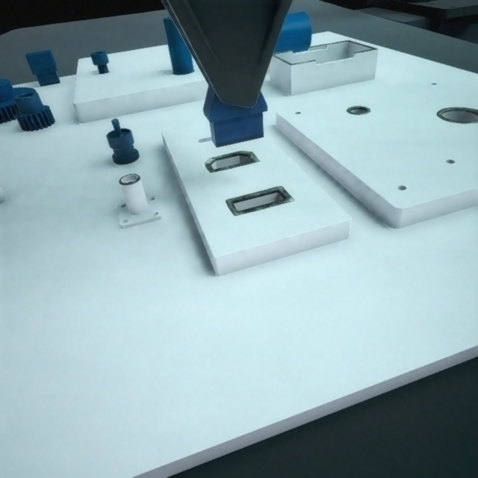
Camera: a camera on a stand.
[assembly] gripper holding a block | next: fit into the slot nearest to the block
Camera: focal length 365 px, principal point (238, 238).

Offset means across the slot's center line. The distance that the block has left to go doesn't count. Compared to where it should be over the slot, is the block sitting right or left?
left
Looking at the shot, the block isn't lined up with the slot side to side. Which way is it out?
Left
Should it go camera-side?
Yes.
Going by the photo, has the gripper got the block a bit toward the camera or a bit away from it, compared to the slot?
A bit away from the camera, 11.2 mm.
